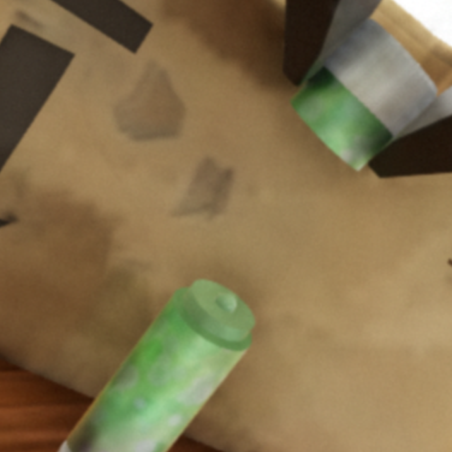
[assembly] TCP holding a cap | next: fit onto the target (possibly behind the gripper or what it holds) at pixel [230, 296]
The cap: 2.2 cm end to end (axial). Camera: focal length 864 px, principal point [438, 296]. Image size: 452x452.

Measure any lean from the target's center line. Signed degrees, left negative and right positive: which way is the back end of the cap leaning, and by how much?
+7°

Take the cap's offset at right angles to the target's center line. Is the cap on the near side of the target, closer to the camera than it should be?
No

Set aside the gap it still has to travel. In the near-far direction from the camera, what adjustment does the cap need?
Move it nearer the camera.

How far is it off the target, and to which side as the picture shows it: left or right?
5 mm to the left

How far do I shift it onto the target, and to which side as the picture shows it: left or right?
5 mm to the right

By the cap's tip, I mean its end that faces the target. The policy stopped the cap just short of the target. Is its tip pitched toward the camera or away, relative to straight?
Its tip is pitched toward the camera.

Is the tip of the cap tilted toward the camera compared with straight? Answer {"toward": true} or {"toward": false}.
{"toward": true}
